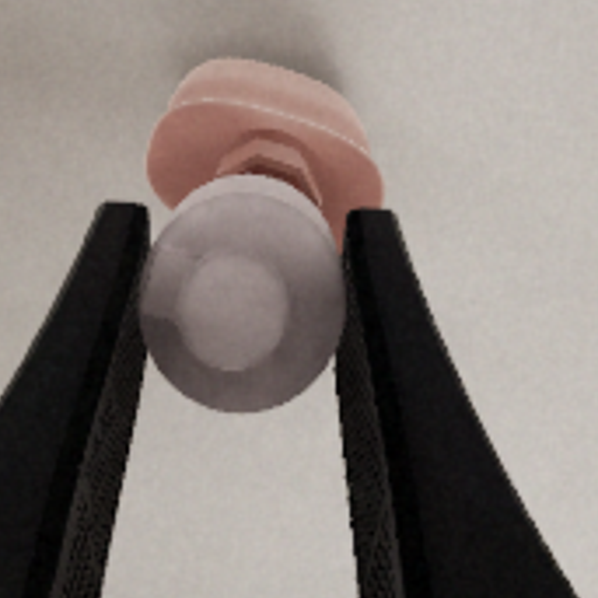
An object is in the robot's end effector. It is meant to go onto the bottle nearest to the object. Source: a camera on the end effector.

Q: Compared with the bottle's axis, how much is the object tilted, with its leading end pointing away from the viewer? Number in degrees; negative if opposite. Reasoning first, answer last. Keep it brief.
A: If it were straight, the object would be seen about 20° from end-on
It's seen about 16° from end-on
Its tail end leans 20 - 16 = 4° toward the viewer, so its leading end points away from the viewer
Answer: 4
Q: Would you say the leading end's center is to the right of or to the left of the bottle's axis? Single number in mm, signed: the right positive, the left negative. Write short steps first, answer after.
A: Leading end at (246, 267), bottle at (262, 215)
Gap along the axis ≈ 23.1 mm
Pushed straight on, it lands at (252, 216)
Its miss has a component of 10.0 px to the left
Scale that way ≈ 5.99 px/mm
Offset = 10.0 / 5.99 = 1.7 mm
Answer: -1.7
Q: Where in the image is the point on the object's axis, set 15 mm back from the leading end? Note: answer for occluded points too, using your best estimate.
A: (241, 305)
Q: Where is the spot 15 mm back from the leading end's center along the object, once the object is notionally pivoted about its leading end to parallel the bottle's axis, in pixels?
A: (241, 314)
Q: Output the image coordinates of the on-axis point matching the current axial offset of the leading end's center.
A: (258, 266)
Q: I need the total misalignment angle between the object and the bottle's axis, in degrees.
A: 4°
